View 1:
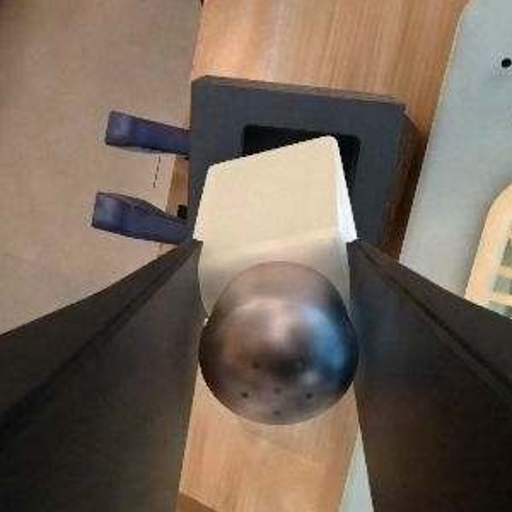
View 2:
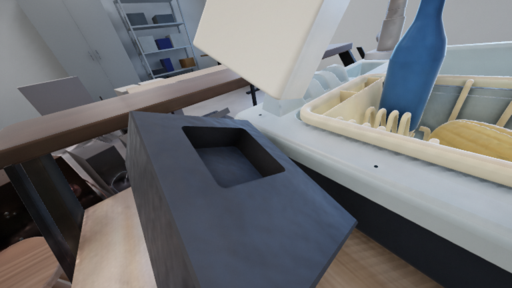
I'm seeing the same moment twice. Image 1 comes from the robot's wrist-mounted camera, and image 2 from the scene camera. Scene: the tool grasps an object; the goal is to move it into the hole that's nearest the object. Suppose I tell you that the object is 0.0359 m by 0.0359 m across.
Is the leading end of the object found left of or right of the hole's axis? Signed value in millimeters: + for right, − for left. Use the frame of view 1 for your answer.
-3
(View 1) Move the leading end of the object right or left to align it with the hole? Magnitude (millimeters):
Right, 3 mm
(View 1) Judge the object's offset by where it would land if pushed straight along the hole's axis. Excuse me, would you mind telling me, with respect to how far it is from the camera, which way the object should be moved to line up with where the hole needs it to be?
Farther from the camera
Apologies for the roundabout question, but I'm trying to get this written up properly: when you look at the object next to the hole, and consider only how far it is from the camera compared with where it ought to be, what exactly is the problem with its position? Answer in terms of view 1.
It's too close to the camera
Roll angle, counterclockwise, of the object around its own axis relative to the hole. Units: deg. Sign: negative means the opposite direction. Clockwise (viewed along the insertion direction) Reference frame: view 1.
20
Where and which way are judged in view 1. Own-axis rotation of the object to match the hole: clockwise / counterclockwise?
Clockwise
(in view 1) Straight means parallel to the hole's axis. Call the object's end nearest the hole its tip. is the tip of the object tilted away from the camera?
no
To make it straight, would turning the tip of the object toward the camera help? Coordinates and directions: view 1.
No
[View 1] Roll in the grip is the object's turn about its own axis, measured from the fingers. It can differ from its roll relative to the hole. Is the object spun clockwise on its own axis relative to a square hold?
No
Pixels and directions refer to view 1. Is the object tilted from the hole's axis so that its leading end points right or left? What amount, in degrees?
0°
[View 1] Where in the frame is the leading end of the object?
(285, 209)
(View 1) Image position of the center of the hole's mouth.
(294, 188)
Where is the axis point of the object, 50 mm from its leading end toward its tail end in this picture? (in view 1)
(282, 300)
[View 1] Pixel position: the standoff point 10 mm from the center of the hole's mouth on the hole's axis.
(295, 196)
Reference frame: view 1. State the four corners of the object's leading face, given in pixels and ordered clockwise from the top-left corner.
(206, 165), (335, 132), (359, 251), (243, 277)
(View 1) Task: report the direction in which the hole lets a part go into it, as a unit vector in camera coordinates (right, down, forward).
[0.03, -0.40, 0.92]
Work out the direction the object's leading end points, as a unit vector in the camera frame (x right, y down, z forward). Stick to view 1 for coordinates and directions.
[0.04, -0.43, 0.90]
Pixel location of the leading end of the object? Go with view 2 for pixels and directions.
(255, 77)
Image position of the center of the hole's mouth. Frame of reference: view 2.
(235, 149)
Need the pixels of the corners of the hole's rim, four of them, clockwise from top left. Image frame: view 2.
(179, 125), (243, 128), (287, 170), (220, 189)
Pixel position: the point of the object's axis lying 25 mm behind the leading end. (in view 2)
(287, 3)
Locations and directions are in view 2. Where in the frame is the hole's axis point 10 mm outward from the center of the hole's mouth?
(243, 132)
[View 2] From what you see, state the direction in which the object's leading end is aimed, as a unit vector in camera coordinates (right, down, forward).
[-0.42, 0.78, 0.46]
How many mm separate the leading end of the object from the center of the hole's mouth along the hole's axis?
34 mm
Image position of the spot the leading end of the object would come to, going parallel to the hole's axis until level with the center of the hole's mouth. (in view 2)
(227, 145)
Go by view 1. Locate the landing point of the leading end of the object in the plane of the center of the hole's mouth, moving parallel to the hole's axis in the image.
(286, 178)
